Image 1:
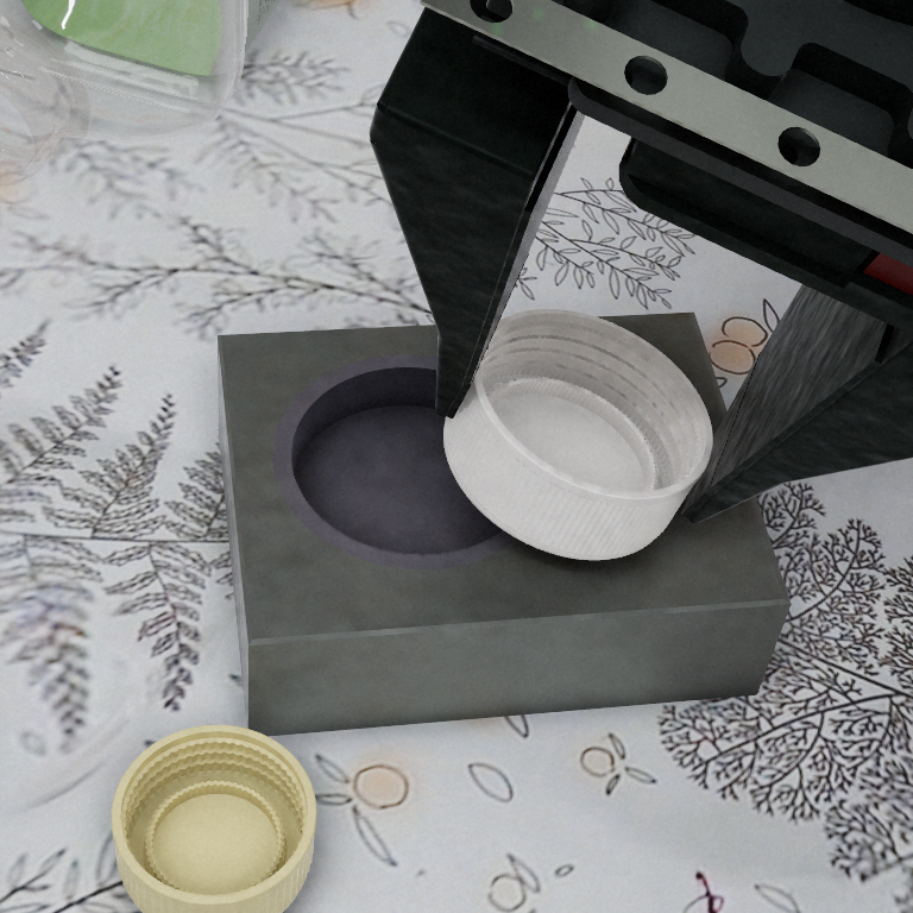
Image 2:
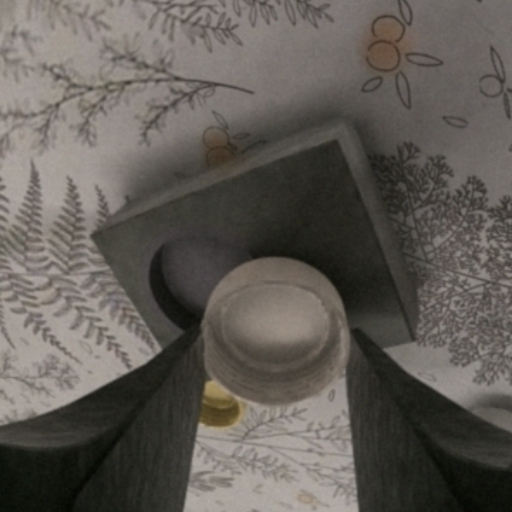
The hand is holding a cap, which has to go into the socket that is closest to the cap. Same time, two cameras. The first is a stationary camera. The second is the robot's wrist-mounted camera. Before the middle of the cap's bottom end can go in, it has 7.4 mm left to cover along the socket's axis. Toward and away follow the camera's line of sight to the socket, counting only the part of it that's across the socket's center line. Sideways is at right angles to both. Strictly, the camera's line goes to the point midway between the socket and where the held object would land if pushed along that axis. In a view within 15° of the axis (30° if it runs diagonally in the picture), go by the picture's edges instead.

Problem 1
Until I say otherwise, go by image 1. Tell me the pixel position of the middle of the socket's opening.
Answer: (415, 456)
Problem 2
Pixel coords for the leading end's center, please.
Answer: (555, 468)
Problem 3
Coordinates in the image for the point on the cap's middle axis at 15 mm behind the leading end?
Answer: (591, 405)
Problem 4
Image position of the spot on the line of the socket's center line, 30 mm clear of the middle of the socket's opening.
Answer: (428, 330)
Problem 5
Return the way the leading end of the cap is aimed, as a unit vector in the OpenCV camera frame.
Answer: [-0.33, 0.66, 0.67]
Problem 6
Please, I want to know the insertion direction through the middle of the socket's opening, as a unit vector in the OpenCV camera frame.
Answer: [-0.09, 0.65, 0.75]
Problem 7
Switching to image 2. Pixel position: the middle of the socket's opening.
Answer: (208, 291)
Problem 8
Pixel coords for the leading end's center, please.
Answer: (275, 318)
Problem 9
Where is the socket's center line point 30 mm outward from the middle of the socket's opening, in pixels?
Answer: (170, 351)
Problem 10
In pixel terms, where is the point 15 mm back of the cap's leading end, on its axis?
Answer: (274, 345)
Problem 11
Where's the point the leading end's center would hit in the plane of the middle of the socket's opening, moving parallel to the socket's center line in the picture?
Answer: (281, 303)
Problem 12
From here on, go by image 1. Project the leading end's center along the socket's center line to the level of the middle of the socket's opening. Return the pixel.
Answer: (549, 498)
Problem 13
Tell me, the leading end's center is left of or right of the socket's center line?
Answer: right
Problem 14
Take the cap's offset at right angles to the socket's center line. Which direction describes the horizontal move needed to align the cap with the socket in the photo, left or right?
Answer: Left
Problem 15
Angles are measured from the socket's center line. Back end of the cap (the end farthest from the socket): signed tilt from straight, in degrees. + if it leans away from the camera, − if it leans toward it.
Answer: 5°
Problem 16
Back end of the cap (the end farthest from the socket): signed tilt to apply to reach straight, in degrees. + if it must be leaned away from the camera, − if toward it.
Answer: -5°
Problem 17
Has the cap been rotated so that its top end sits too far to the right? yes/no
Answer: yes
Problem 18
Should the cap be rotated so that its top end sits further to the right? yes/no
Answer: no
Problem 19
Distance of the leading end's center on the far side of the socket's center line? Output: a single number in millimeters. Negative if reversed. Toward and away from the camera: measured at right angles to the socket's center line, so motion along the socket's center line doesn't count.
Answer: -4
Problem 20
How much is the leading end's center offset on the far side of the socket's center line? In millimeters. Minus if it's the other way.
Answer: -4
